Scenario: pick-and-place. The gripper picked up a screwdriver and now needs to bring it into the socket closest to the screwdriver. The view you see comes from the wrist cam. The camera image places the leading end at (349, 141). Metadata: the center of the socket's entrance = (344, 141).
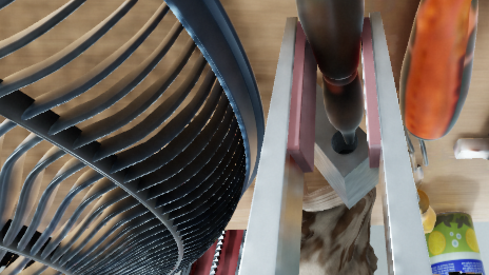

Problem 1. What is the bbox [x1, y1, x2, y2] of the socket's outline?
[330, 129, 358, 154]

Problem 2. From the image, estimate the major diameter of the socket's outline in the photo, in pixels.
28 px

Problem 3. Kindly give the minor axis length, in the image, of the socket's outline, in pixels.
25 px

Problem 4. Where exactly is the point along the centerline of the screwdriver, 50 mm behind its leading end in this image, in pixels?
(341, 83)

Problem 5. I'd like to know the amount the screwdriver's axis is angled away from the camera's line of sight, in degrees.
26°

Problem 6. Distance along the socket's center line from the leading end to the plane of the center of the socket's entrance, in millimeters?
0.1 mm

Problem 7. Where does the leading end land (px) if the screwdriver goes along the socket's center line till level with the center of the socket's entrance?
(349, 141)

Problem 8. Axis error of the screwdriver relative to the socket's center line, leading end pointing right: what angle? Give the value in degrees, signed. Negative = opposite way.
1

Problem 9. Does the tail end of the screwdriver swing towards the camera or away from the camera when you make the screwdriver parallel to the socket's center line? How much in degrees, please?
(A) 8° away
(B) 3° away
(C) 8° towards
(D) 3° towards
B

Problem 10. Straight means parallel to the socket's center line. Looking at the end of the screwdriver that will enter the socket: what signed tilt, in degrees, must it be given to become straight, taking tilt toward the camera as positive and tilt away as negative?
3°

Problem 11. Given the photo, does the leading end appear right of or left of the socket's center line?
Right

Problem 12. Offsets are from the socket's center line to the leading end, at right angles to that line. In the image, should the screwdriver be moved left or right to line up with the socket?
Left
